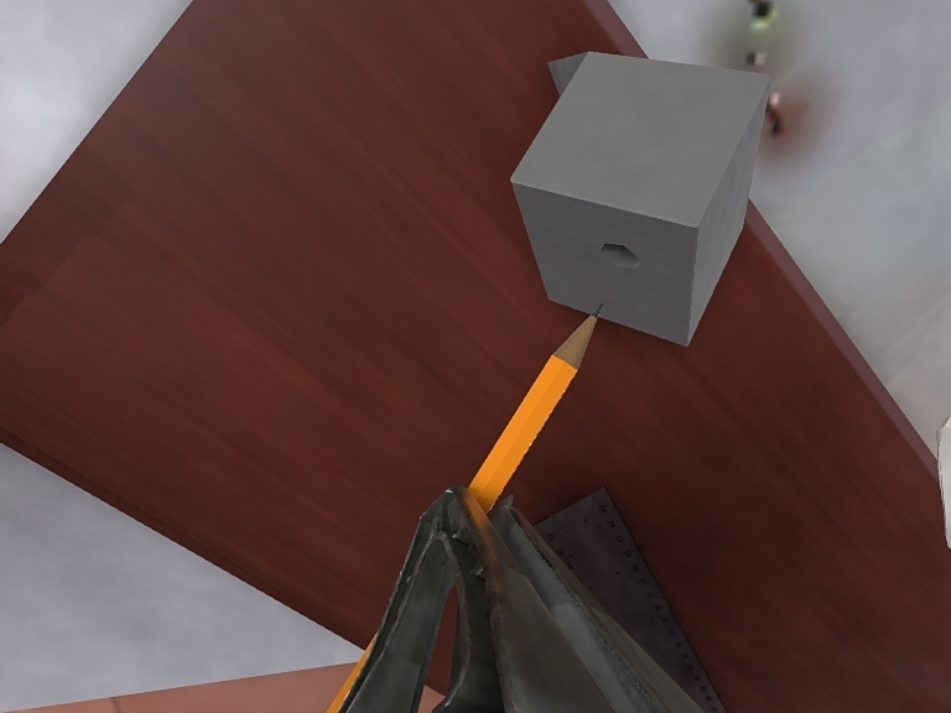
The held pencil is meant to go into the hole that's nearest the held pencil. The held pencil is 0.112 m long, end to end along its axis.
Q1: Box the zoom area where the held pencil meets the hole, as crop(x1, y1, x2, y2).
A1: crop(520, 210, 730, 420)
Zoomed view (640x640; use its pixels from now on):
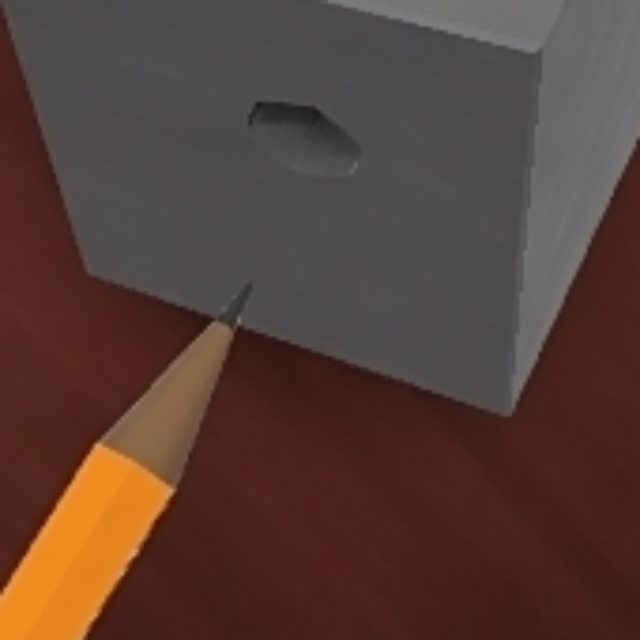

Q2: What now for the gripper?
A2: Tilt the held pencil's tail end 4° right and 12° towards the camera, pivoting on its leading end. Move the held pencil 1.6 mm left and 2.1 mm towards the camera. Then guide it straight in.

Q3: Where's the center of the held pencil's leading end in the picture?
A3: (251,283)

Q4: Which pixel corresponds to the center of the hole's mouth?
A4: (302,140)

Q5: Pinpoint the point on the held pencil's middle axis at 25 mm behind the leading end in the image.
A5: (79,558)

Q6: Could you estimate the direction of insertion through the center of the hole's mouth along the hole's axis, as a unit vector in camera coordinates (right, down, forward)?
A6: [0.48, -0.84, 0.27]

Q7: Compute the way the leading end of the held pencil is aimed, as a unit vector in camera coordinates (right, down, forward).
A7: [0.54, -0.84, 0.05]

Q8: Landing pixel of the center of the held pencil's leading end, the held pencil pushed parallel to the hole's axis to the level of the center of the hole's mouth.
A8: (314,161)
